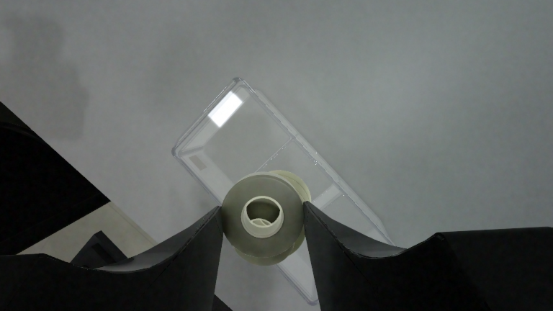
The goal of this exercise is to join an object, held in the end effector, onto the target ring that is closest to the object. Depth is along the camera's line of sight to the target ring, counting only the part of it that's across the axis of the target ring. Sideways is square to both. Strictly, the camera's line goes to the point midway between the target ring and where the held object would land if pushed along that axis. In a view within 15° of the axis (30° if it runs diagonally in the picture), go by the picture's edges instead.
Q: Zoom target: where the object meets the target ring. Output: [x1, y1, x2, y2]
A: [170, 51, 430, 311]
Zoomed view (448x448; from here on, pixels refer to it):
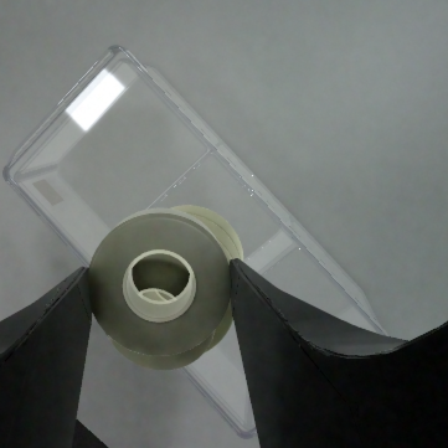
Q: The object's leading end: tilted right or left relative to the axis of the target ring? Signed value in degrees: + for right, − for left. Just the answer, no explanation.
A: -7
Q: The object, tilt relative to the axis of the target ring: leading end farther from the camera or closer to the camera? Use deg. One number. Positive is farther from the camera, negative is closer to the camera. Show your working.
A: Leading end at [160, 272]
10 mm back along its center line: [160, 279]
If it were straight, that would be at [154, 283]
The difference has a component of 5.8 px closer to the camera
At about 2.66 px/mm, that's 5.8 / 2.66 = 2.2 mm
Its rear end leans asin(2.2 / 10) = 13° that way, so its leading end points farther from the camera
Final answer: 13
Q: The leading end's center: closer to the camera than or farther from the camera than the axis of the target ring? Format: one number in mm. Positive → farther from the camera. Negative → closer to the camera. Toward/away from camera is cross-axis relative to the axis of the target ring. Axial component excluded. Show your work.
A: Leading end at [160, 272], target ring at [155, 317]
Gap along the axis ≈ 7.6 mm
Pushed straight on, it lands at [165, 264]
Its miss has a component of 50.4 px closer to the camera
Scale that way ≈ 2.35 px/mm
Offset = 50.4 / 2.35 = 21.4 mm
Final answer: -21.4
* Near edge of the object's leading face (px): [191, 214]
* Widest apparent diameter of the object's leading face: 130 px
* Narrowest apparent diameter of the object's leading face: 127 px
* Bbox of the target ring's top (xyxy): [99, 259, 215, 372]
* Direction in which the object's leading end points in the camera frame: [-0.02, -0.04, 1.00]
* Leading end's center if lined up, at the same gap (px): [150, 326]
